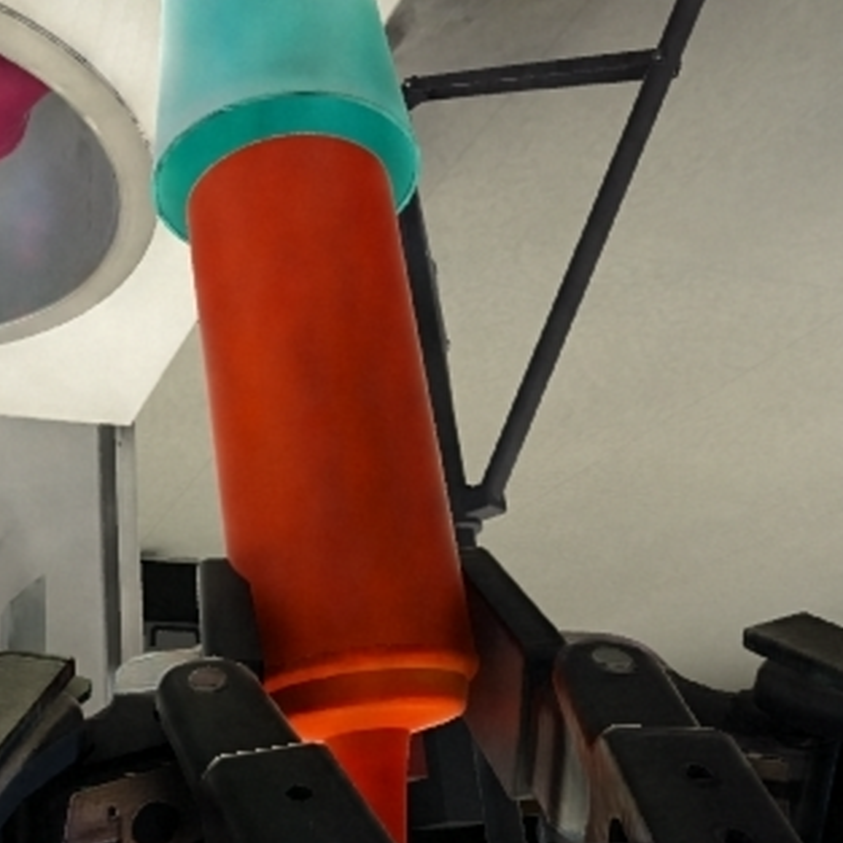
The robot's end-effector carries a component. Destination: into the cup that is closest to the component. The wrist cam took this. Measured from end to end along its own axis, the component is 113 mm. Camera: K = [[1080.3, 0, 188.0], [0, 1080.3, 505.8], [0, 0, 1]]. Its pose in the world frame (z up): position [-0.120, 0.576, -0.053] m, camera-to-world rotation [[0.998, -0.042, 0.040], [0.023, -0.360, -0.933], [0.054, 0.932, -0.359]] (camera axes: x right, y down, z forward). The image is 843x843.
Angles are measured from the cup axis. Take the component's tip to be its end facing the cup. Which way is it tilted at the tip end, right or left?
left
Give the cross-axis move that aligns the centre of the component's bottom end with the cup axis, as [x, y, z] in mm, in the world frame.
[0.6, -4.3, 0.0]
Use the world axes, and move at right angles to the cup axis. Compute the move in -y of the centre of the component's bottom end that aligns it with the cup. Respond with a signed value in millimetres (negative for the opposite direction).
+4.3
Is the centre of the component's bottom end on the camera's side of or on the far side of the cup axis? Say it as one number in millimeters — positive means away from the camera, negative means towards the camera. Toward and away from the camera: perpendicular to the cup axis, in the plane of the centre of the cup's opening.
-4.3
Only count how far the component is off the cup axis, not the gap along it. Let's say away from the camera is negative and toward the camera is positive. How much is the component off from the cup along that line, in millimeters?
+4.3 mm
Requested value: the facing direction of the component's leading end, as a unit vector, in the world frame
[-0.03, -0.01, -1.00]
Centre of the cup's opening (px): [285, 187]
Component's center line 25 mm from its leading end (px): [305, 322]
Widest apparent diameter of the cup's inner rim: 259 px
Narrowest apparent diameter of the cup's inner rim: 160 px
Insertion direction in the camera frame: [-0.05, -0.93, 0.36]
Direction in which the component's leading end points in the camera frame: [-0.09, -0.93, 0.37]
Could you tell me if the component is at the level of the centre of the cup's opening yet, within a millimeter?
No
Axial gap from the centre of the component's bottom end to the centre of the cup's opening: 5.8 mm
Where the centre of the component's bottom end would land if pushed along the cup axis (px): [284, 172]
